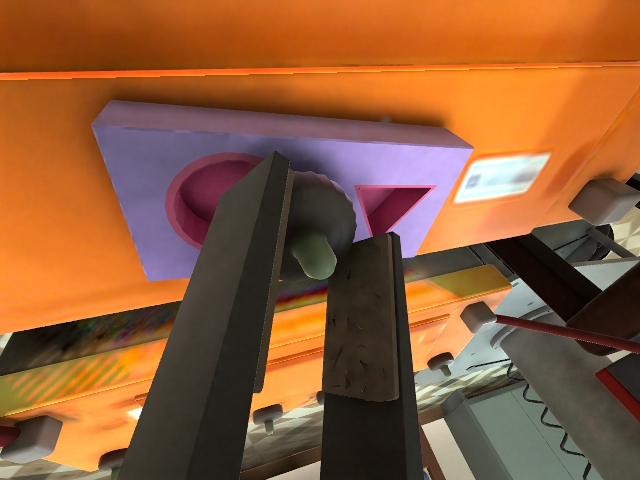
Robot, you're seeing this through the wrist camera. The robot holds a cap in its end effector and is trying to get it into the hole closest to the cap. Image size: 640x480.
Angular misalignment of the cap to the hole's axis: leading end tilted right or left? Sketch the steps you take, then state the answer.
Leading end at [296, 222]
20 mm back along its center line: [318, 260]
If it were straight, that would be at [312, 268]
The difference has a component of 6.4 px right
At about 3.65 px/mm, that's 6.4 / 3.65 = 1.8 mm
Its back end leans asin(1.8 / 20) = 5° that way, so its leading end points left
Answer: Left

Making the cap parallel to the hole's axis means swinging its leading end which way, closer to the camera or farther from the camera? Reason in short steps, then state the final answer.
If it were straight, the cap would be seen about 41° from end-on
It's seen about 35° from end-on
Its back end leans 41 - 35 = 6° closer to the camera, so its leading end points farther from the camera
Answer: Closer
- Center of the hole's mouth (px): [236, 211]
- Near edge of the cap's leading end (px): [288, 170]
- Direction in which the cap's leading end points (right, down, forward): [-0.35, -0.55, 0.76]
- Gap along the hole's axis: 11.4 mm
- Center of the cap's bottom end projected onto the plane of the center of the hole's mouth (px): [290, 202]
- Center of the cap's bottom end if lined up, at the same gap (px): [239, 233]
